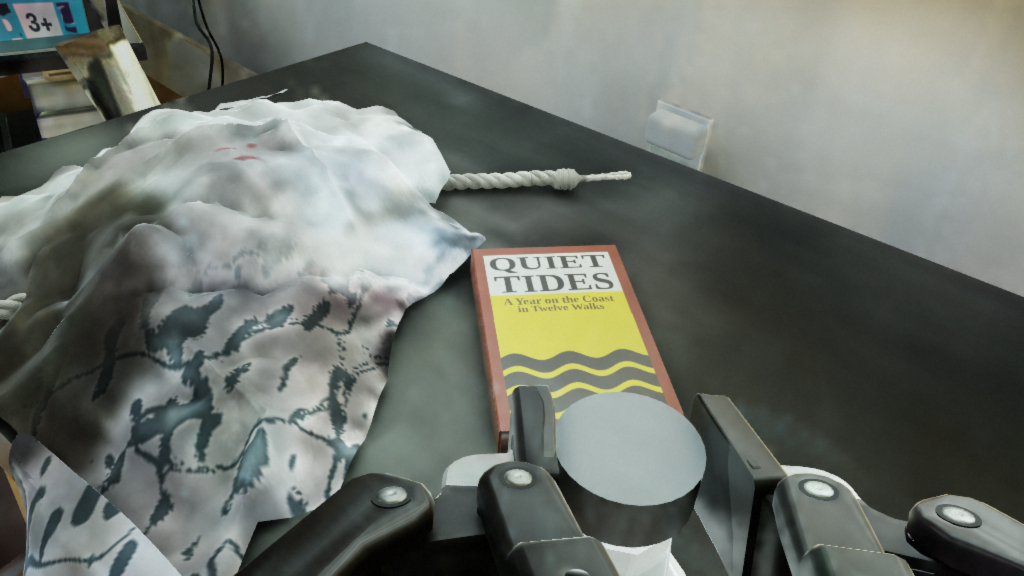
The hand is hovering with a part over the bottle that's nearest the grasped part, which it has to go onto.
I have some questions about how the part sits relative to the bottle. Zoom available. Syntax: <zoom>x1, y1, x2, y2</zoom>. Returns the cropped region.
<zoom>520, 326, 770, 576</zoom>
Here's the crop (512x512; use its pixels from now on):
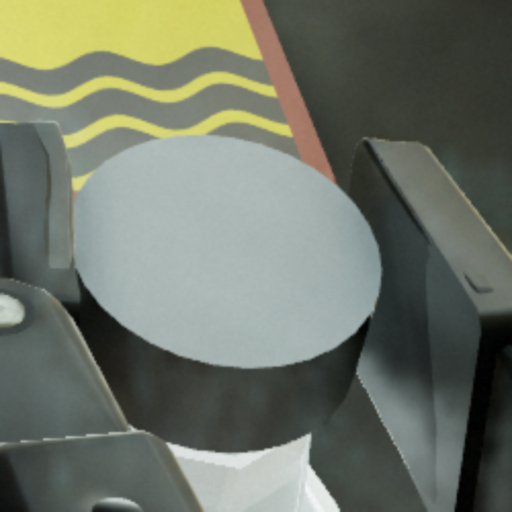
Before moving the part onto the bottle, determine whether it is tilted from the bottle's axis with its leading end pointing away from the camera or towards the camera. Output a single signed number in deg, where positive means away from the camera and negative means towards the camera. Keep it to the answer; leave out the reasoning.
-0.4
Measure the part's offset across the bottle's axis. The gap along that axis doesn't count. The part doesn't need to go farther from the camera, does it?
Yes, it does.
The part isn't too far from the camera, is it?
No, it isn't.
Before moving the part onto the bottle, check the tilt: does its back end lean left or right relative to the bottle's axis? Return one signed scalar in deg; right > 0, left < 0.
-0.8
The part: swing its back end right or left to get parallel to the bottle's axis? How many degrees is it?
0.8 degrees right
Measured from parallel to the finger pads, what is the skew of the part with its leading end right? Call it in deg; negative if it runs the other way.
-0.1
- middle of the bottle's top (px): (201, 367)
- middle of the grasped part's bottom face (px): (206, 326)
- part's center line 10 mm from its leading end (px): (220, 256)
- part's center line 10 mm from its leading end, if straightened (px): (222, 257)
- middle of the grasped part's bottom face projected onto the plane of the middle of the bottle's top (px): (190, 392)
